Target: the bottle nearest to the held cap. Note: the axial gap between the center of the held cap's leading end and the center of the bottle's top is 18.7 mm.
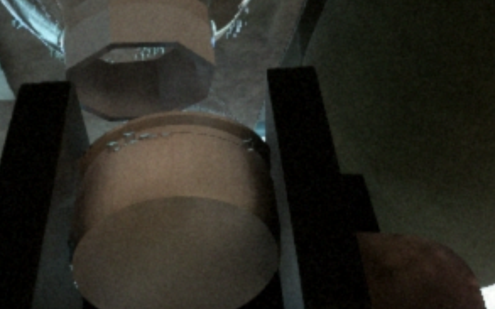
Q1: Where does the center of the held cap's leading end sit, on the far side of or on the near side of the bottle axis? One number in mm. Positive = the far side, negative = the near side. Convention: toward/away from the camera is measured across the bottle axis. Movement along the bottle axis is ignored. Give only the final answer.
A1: -1
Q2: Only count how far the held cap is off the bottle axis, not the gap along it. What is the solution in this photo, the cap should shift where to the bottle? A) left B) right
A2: A
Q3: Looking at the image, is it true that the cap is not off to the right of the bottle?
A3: No
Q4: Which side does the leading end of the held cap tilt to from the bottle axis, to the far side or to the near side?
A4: far side
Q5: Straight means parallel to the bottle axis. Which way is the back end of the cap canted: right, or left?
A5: It's canted left.
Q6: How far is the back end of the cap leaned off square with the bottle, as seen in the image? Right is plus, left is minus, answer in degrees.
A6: -2°
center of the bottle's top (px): (140, 85)
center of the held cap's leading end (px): (176, 188)
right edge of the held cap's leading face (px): (280, 179)
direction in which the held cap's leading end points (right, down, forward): [-0.08, -0.62, 0.78]
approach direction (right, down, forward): [-0.12, -0.85, 0.51]
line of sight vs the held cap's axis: 46°
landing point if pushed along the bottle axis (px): (164, 80)
